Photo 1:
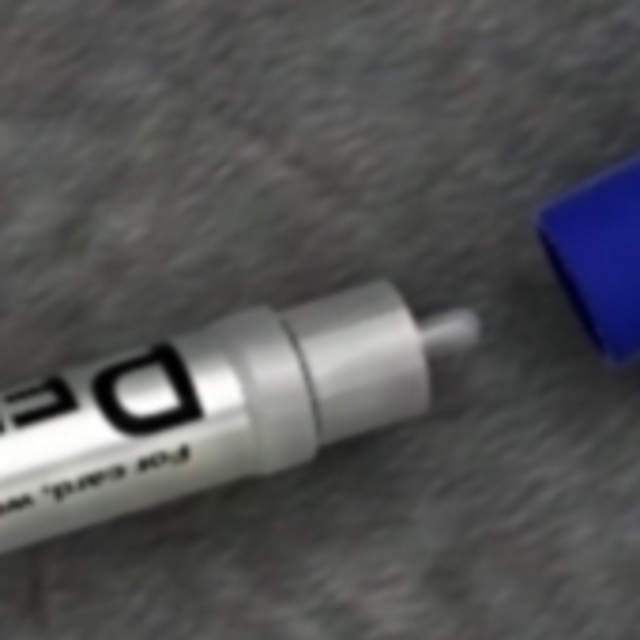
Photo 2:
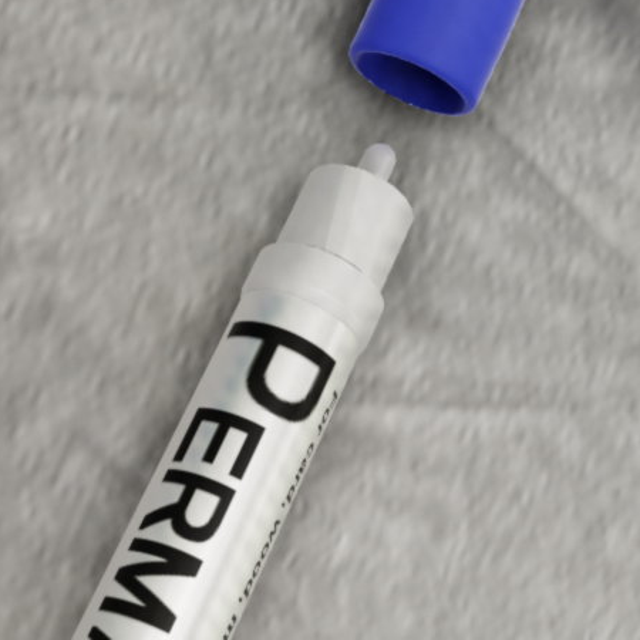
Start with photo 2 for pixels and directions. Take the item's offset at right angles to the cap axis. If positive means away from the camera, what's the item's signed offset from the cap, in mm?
-2.8 mm
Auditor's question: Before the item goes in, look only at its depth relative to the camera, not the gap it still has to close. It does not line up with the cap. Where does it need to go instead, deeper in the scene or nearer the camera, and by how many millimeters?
Deeper in the scene, 2.8 mm
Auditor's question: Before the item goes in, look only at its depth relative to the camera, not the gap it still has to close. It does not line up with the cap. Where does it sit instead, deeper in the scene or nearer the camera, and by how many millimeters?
Nearer the camera, 2.8 mm
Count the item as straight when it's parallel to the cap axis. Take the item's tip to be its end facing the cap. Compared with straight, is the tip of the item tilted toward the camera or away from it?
The tip is tilted 15.1° away from the camera.
